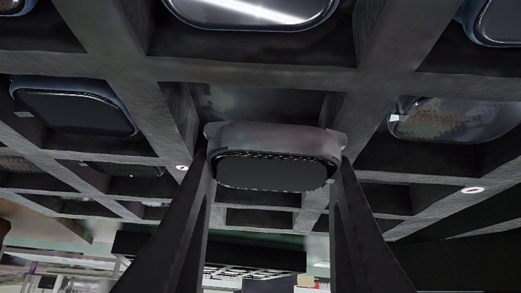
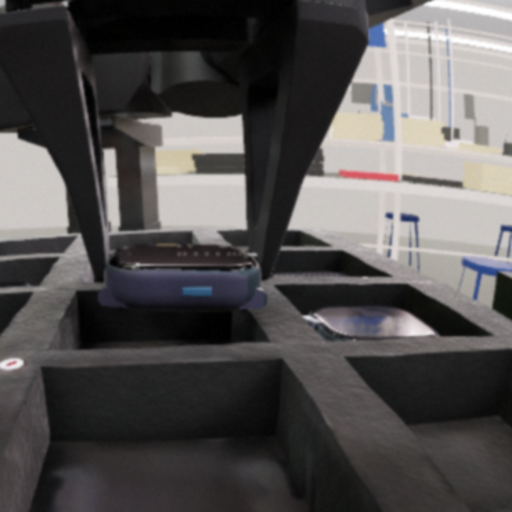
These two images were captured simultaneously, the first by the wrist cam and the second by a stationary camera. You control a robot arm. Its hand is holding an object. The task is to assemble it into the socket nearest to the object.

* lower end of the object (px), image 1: x=272, y=141
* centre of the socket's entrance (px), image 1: x=252, y=133
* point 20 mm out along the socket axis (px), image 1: x=247, y=182
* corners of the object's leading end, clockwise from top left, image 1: x=219, y=115, x=335, y=124, x=314, y=161, x=222, y=154
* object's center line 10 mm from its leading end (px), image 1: x=271, y=165
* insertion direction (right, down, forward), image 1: [0.07, -0.89, 0.44]
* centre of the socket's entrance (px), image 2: x=156, y=312
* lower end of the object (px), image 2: x=182, y=299
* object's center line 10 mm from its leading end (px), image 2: x=182, y=267
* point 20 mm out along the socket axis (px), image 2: x=154, y=247
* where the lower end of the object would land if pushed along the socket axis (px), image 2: x=182, y=310
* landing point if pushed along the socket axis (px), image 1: x=273, y=132

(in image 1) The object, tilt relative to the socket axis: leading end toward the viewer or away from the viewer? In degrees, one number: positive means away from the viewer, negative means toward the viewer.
0

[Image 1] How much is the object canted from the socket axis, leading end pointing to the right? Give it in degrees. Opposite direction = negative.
-1

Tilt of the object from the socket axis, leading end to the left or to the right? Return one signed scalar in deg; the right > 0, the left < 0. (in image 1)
-1

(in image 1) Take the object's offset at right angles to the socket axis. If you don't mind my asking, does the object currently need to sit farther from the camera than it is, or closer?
farther

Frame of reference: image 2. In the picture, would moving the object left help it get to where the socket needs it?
Yes
